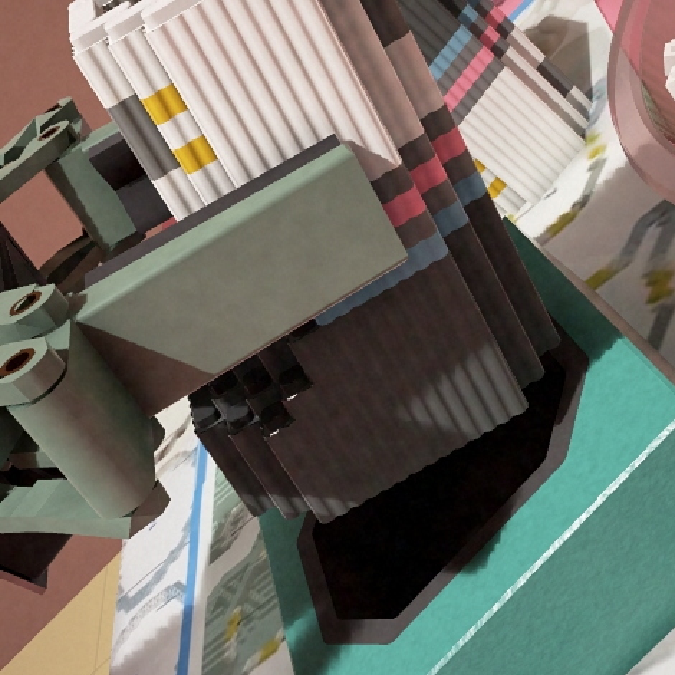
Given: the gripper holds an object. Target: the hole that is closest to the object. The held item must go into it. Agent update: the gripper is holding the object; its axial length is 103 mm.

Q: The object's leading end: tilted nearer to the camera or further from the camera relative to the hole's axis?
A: Further
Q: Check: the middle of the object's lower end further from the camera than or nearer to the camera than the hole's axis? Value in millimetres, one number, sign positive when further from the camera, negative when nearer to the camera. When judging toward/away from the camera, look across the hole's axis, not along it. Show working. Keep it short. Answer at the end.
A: Leading end at (386, 391), hole at (427, 460)
Gap along the axis ≈ 21.8 mm
Pushed straight in, it lands at (452, 435)
Its miss has a component of 7.2 px nearer to the camera
Scale that way ≈ 2.25 px/mm
Offset = 7.2 / 2.25 = 3.2 mm
Answer: -3.2
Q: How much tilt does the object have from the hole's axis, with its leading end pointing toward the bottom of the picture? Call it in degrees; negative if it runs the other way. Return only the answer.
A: 21
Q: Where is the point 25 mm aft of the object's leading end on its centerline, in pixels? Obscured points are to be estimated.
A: (337, 309)
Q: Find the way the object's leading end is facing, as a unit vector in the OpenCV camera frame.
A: [0.43, 0.72, 0.54]
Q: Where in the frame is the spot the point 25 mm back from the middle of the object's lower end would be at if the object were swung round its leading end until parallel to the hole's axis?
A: (303, 335)
